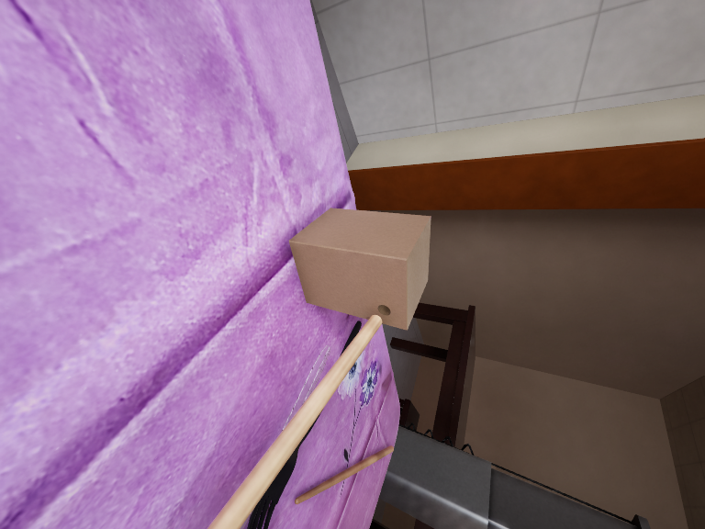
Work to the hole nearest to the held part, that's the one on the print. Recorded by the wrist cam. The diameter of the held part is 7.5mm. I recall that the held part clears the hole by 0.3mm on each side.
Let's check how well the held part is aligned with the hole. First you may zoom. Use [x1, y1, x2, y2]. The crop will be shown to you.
[320, 260, 420, 360]
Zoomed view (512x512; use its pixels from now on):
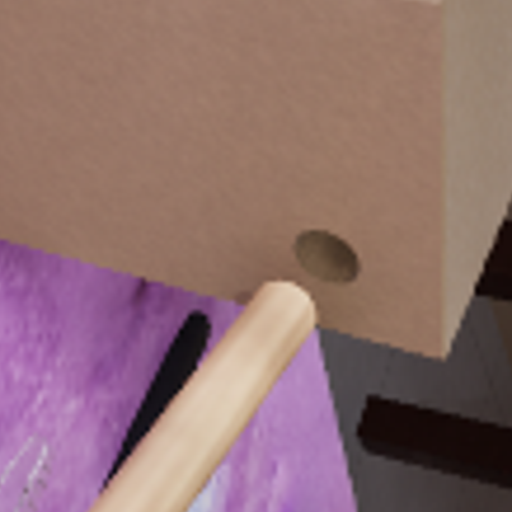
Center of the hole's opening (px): (326, 257)
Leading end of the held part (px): (288, 305)
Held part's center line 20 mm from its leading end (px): (211, 411)
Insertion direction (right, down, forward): [0.44, -0.54, 0.71]
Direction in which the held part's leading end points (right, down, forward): [0.48, -0.40, 0.78]
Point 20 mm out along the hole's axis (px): (258, 382)
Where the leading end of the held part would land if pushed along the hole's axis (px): (302, 281)
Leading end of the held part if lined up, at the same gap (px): (312, 282)

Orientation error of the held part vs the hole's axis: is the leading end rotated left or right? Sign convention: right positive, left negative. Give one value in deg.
5

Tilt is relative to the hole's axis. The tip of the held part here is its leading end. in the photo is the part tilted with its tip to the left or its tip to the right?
right

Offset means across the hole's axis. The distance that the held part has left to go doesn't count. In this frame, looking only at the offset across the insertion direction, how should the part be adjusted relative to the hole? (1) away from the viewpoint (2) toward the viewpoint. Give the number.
2

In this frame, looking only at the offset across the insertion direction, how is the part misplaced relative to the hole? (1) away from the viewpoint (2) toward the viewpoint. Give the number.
1

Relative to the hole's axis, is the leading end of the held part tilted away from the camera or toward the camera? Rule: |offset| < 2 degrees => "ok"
Away

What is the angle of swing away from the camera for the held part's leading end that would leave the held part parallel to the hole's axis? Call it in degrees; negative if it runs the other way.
-8
